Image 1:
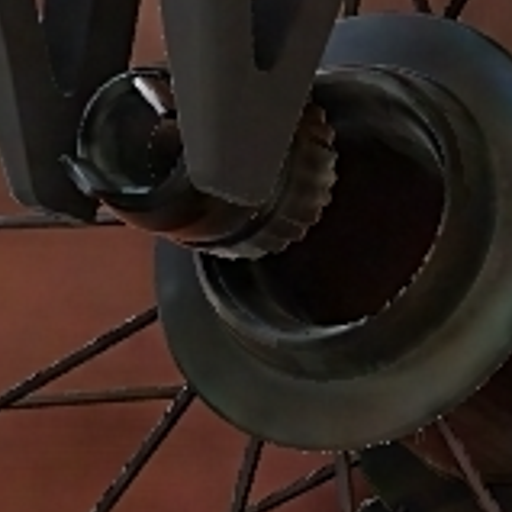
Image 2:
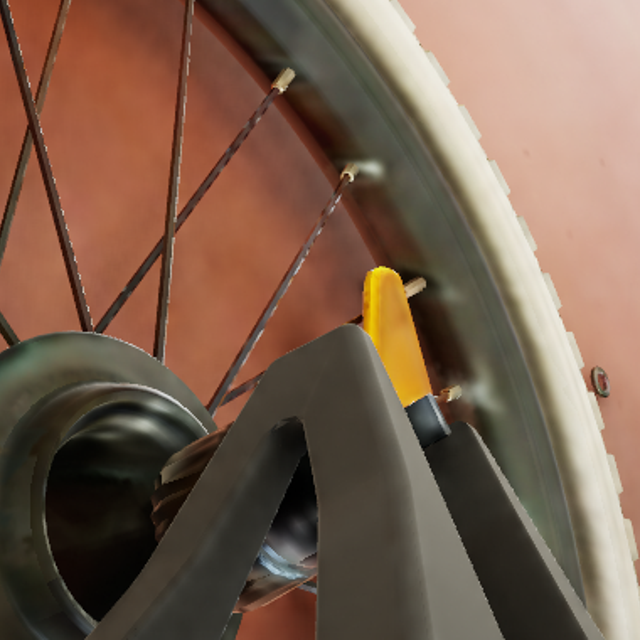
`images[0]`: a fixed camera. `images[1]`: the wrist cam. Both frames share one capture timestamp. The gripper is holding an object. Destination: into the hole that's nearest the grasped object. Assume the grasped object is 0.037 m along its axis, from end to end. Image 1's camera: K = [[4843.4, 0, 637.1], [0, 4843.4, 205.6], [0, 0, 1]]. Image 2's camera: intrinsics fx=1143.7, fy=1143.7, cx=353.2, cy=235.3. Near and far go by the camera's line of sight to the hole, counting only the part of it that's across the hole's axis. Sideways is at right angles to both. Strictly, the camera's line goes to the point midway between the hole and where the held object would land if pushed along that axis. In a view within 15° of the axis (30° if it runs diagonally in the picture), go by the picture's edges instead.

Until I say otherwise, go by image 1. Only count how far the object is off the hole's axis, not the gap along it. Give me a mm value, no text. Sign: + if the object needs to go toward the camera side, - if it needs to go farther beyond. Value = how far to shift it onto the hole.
5
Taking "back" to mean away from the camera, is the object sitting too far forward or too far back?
too far back
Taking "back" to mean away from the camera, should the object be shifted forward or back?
forward
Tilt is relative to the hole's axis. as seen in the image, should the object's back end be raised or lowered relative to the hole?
it should be raised.
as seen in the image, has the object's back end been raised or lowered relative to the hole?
it's been lowered.
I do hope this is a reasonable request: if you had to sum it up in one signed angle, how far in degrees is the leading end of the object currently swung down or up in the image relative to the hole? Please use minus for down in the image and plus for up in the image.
+11.2°
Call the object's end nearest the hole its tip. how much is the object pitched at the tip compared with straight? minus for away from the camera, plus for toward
-8.7°
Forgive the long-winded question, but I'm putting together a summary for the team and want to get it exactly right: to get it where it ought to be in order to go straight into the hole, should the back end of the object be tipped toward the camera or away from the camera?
Away
